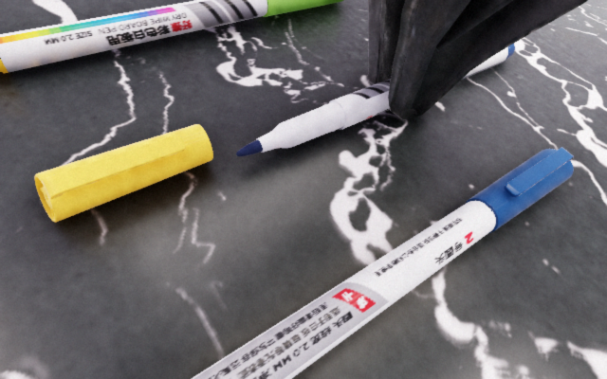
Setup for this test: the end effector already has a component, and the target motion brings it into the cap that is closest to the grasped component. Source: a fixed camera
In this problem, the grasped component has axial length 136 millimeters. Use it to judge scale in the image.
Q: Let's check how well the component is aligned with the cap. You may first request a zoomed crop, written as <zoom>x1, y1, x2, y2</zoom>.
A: <zoom>160, 90, 340, 270</zoom>
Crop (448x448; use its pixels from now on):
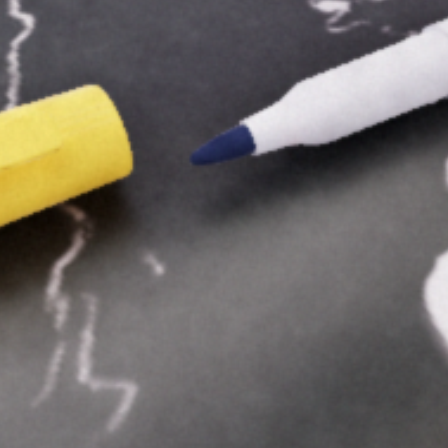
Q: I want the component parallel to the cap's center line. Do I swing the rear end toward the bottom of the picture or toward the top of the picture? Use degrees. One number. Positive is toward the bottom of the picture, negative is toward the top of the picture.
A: 0
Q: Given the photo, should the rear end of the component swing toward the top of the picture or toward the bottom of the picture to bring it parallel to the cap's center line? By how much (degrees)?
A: 0°
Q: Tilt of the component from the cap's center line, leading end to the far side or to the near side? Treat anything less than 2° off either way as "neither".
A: neither
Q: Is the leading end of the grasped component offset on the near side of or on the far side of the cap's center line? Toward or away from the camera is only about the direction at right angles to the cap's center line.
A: Near side
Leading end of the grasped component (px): [190, 161]
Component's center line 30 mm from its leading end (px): [398, 79]
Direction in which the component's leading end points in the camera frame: [-0.80, 0.39, -0.46]
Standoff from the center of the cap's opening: 5.7 mm
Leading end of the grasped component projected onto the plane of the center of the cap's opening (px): [143, 179]
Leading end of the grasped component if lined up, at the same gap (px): [156, 113]
